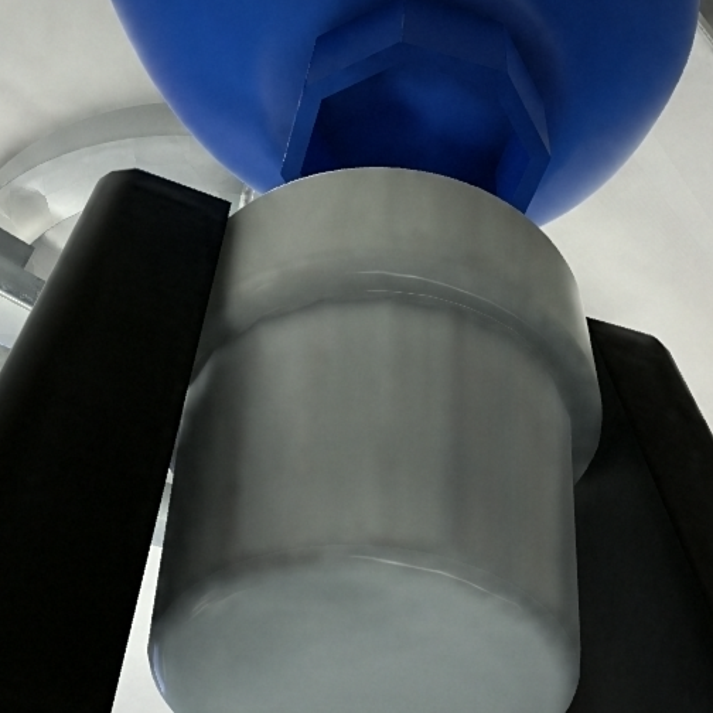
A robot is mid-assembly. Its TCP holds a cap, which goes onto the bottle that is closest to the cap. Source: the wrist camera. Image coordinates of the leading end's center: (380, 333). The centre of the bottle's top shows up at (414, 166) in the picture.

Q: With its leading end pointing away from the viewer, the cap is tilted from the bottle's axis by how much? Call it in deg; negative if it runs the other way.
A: 0
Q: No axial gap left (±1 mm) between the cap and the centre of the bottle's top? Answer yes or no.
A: no
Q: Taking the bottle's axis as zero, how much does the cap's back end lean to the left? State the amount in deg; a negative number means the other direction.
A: 0
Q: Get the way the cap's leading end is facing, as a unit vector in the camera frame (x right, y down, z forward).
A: [0.05, -0.60, 0.80]
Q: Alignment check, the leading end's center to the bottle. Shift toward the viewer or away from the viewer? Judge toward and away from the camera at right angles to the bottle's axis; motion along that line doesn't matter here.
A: toward
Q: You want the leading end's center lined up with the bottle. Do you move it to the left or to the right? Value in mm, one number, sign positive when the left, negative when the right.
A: -1.6
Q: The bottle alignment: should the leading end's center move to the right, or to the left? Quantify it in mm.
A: right, 1.6 mm
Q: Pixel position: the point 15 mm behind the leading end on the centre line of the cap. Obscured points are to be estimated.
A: (368, 529)
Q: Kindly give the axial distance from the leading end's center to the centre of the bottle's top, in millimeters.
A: 16.2 mm
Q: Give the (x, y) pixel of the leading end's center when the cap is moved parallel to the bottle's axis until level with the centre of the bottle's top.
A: (390, 189)
